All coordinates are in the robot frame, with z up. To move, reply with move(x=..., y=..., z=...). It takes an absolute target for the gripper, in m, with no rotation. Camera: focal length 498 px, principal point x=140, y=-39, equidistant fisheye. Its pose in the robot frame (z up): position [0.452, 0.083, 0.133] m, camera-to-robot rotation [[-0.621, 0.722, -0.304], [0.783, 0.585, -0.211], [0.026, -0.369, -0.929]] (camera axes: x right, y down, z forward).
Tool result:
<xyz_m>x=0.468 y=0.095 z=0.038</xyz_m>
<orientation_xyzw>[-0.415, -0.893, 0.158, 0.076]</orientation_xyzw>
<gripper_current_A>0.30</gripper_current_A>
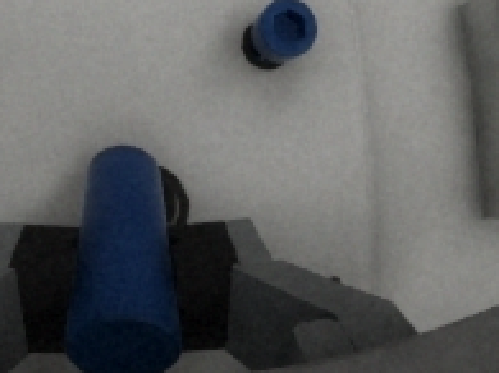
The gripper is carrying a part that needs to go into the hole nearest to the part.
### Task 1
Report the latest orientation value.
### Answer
[-0.415, -0.893, 0.158, 0.076]
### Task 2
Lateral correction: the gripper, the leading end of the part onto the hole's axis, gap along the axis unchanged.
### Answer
move(x=0.472, y=0.103, z=0.038)
